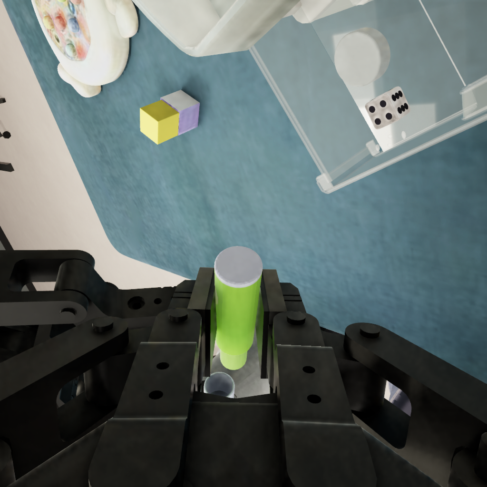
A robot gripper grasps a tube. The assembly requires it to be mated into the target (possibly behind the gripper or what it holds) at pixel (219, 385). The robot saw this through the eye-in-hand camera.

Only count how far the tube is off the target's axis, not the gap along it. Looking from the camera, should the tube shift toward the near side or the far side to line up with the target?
Far side

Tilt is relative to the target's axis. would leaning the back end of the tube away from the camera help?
yes

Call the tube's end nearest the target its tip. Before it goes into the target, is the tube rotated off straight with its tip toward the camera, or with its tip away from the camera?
It's rotated with its tip away from the camera.

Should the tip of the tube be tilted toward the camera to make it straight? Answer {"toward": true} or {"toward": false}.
{"toward": true}

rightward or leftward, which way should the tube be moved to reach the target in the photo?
leftward

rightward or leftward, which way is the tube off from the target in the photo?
rightward

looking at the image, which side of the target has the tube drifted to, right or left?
right
